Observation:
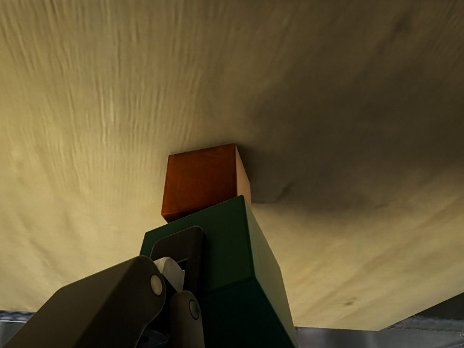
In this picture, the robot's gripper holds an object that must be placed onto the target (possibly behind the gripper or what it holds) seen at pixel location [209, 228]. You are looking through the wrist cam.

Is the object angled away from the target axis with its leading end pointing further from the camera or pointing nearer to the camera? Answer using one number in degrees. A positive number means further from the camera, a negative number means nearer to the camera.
23
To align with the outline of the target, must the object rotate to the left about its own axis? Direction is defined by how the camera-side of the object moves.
No
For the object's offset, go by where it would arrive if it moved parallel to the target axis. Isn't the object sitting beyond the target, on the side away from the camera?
No
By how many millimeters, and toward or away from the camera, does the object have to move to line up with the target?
2.3 mm away from the camera.
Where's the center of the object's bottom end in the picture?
(215, 250)
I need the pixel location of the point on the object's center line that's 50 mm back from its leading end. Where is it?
(215, 343)
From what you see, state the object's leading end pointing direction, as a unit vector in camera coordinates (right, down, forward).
[-0.04, -0.48, 0.87]
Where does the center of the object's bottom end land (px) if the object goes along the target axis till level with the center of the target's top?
(215, 226)
